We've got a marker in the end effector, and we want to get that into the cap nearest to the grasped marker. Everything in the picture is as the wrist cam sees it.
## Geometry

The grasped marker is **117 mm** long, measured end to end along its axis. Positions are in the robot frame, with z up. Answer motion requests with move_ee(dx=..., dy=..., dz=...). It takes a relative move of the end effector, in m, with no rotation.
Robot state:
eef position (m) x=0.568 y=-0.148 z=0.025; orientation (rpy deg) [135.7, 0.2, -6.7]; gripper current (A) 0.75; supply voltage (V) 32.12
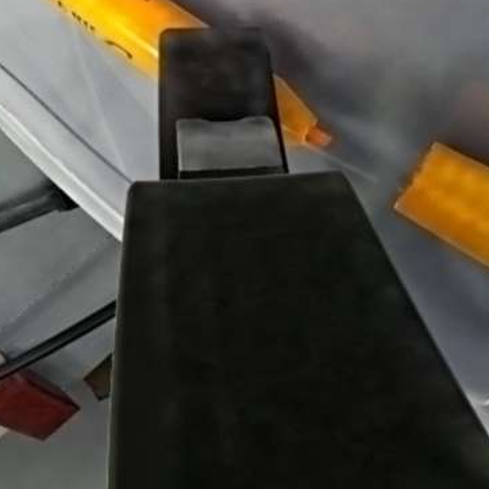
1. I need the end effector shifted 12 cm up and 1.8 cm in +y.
move_ee(dx=0.000, dy=0.018, dz=0.120)
